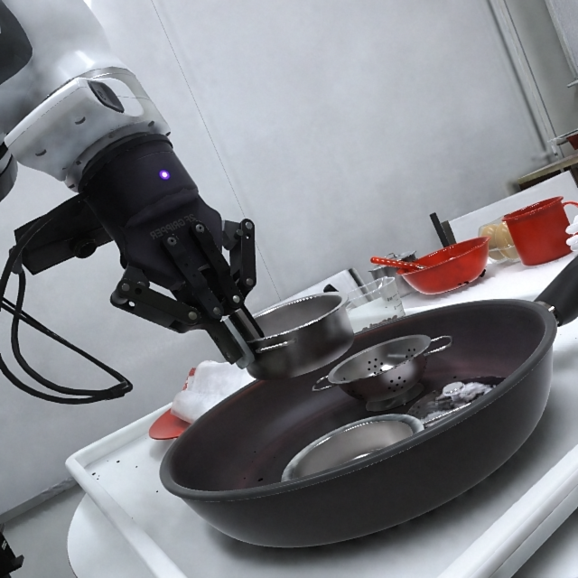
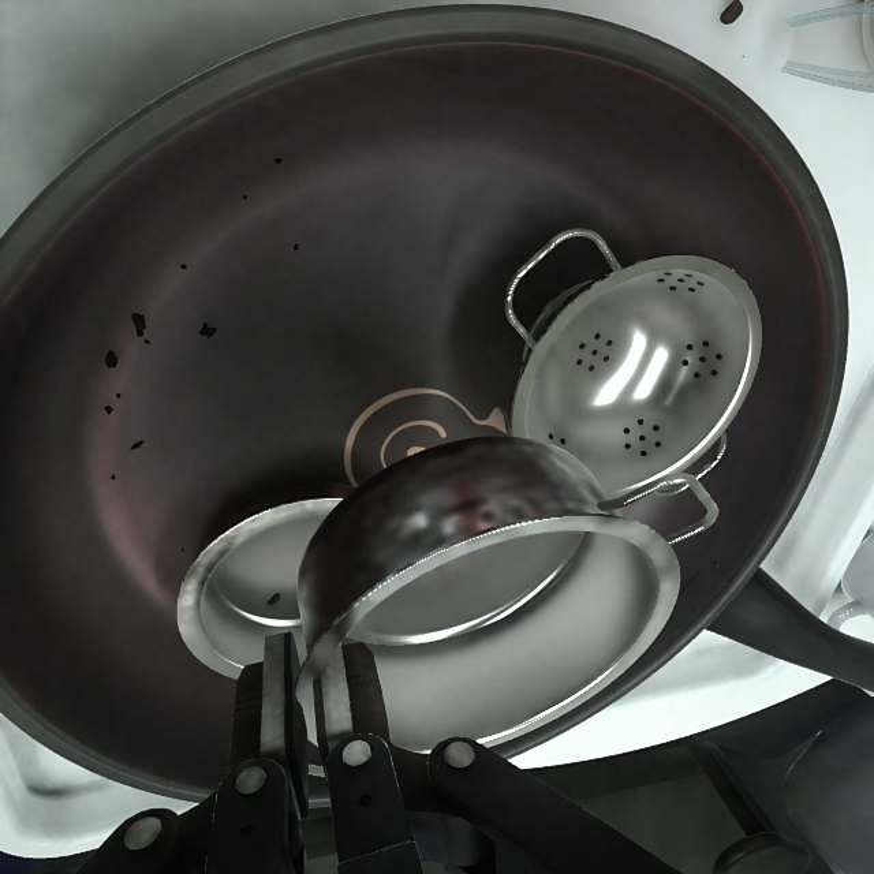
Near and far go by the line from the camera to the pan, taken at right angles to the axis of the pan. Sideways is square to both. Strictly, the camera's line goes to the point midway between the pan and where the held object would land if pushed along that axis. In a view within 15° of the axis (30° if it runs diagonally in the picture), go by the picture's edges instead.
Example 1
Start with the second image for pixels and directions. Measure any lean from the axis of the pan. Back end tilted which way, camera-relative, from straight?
Away from the camera.

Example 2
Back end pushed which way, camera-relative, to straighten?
Toward the camera.

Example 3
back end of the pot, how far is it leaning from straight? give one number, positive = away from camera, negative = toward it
+6.3°

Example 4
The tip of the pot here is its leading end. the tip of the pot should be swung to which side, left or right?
left

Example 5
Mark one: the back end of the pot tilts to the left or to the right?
left

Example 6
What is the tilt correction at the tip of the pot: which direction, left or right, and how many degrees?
Left, 2.6°

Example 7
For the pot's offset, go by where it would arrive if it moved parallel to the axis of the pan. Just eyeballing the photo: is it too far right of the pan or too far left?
It's too far left.

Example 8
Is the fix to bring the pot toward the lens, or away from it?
Away from the lens, 28 mm.

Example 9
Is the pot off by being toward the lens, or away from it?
Toward the lens, 28 mm.
